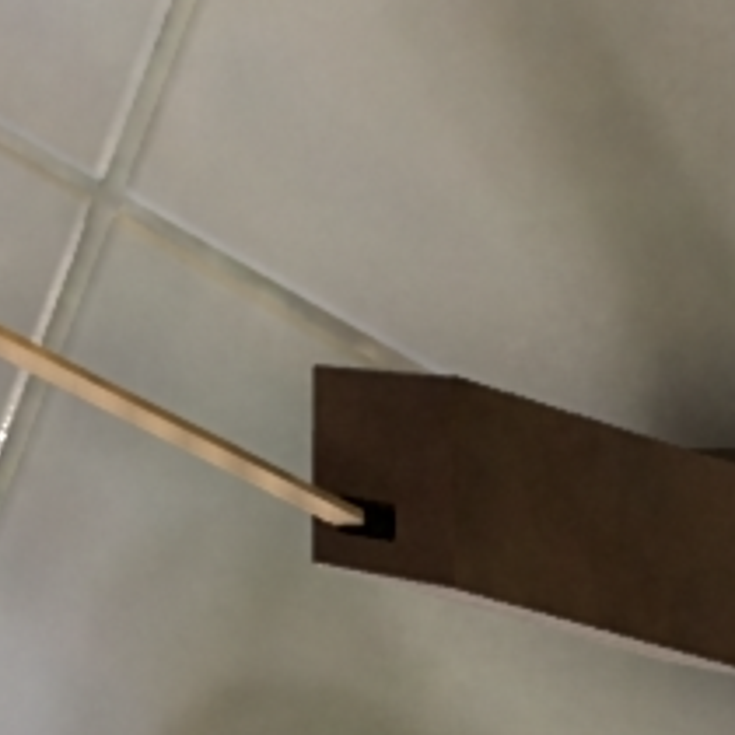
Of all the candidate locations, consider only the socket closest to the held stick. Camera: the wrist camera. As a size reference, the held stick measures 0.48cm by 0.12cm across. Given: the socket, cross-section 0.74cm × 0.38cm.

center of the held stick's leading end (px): [348, 517]
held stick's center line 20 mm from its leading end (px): [206, 445]
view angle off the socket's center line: 41°
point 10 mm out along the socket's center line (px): [295, 497]
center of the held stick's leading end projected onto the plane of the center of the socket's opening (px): [365, 522]

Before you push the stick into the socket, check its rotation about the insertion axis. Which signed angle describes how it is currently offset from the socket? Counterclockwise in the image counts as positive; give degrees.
+8°

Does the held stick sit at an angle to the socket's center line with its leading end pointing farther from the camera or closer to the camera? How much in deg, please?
2° closer

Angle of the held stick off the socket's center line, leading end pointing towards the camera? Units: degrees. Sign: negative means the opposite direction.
2
